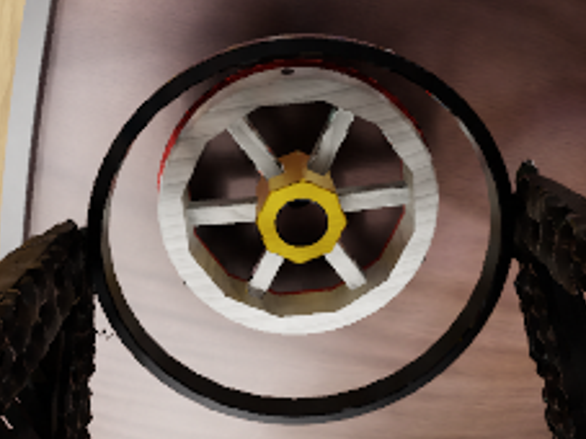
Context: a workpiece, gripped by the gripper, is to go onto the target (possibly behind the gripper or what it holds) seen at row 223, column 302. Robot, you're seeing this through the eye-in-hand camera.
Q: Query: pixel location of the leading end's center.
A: x=303, y=245
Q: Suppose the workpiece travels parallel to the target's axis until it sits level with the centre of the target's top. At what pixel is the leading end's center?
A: x=294, y=189
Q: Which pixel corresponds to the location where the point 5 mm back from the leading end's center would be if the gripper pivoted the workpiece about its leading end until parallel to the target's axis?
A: x=305, y=257
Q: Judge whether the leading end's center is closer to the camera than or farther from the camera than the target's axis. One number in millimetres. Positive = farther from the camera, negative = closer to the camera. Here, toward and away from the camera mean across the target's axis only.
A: -8.4
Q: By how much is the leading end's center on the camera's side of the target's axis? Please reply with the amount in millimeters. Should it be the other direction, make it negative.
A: 8.4
